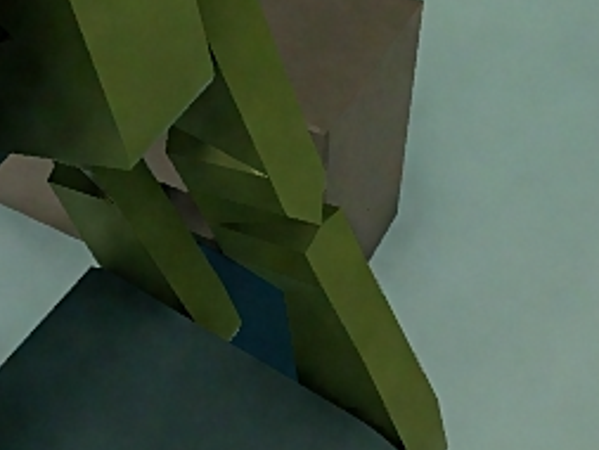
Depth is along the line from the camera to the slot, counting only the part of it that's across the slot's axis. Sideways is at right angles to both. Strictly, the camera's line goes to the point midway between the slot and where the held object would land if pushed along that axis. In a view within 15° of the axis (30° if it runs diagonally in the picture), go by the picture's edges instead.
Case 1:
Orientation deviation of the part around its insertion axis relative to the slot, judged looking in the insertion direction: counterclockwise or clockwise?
counterclockwise
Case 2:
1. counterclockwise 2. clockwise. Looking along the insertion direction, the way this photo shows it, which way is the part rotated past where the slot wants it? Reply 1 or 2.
1
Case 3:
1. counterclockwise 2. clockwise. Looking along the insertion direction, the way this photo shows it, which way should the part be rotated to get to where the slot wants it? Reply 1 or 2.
2
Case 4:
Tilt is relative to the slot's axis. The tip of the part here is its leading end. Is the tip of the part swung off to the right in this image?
Yes.
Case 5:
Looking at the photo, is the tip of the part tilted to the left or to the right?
To the right.
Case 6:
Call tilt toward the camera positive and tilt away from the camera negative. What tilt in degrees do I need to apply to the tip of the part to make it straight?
-9.9°
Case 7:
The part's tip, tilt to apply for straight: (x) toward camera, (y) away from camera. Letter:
y
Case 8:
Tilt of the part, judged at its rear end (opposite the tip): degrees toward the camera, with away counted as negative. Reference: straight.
-9.9°
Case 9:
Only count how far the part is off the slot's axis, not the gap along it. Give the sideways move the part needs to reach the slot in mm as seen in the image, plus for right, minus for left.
-23 mm
